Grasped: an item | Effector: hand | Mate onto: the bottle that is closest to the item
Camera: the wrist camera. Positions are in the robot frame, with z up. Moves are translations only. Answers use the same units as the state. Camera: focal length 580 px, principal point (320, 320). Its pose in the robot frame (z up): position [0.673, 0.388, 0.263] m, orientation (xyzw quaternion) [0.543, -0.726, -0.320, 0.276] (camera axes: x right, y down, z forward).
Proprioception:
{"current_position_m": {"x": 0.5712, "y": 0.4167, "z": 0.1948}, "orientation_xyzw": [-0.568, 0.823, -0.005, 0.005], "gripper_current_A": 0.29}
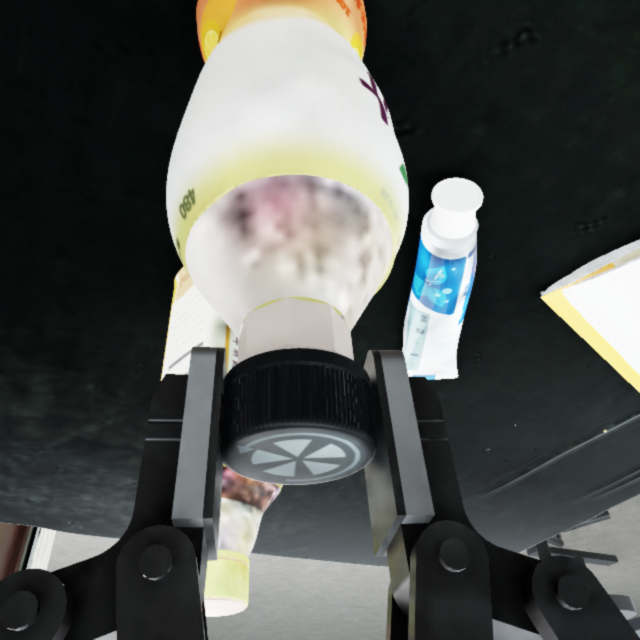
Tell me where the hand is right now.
{"x": 0.5712, "y": 0.4167, "z": 0.1948}
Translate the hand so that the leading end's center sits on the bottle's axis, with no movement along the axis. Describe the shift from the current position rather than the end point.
{"x": 0.0001, "y": 0.0001, "z": 0.0000}
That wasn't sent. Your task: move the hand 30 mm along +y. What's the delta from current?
{"x": 0.0000, "y": 0.0300, "z": 0.0000}
